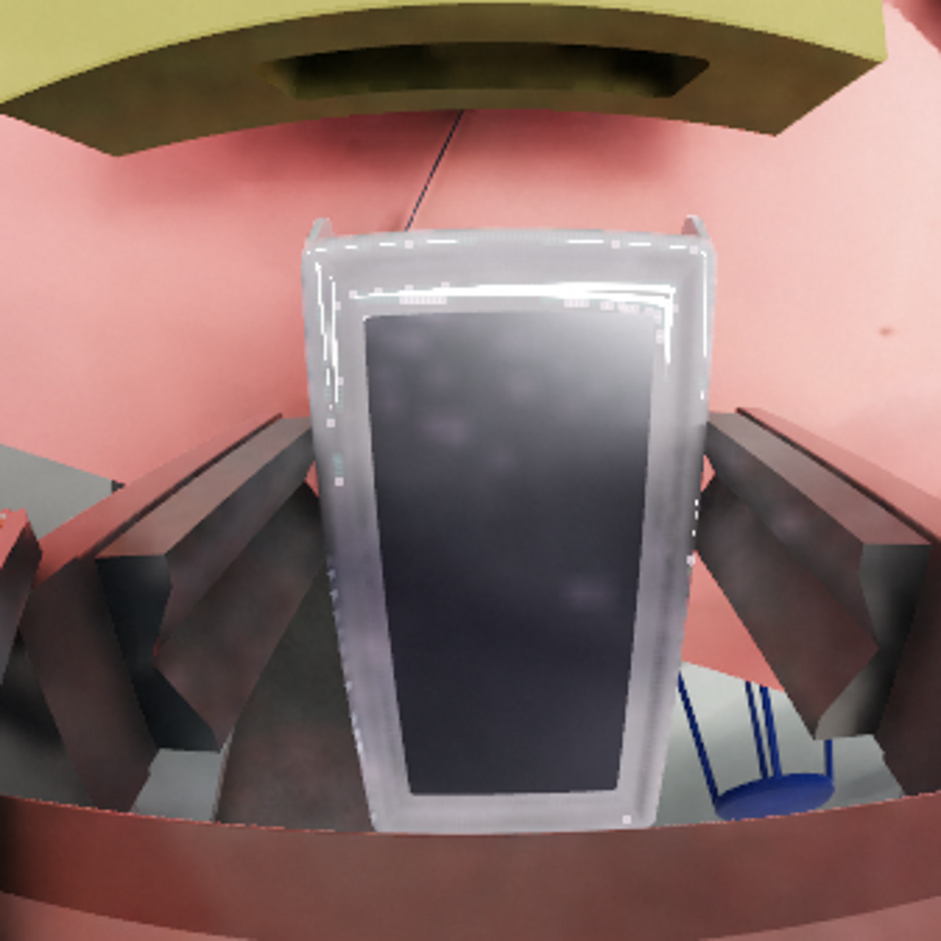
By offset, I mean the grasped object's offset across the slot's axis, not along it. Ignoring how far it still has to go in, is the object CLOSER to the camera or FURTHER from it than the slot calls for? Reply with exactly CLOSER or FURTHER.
FURTHER

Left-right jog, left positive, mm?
5 mm

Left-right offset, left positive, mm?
-5 mm

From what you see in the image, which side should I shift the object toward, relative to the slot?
The left

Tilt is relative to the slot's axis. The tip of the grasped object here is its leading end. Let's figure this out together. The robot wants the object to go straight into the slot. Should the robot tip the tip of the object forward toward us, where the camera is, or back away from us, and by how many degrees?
Back away from us, 6 degrees.

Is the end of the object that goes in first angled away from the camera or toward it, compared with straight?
toward

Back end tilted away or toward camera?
away
